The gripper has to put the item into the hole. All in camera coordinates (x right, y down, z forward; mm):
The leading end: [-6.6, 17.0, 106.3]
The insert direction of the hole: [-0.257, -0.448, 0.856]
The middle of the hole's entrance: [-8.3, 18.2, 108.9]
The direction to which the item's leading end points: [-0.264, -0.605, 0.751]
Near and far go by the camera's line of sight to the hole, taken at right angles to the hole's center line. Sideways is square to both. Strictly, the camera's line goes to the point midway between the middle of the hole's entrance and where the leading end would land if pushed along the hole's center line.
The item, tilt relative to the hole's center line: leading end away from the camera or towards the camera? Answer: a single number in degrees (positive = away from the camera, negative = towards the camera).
-11

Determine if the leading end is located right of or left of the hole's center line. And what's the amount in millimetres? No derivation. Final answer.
Right, 2 mm

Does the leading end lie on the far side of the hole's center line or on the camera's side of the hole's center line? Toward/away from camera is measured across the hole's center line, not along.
Camera's side
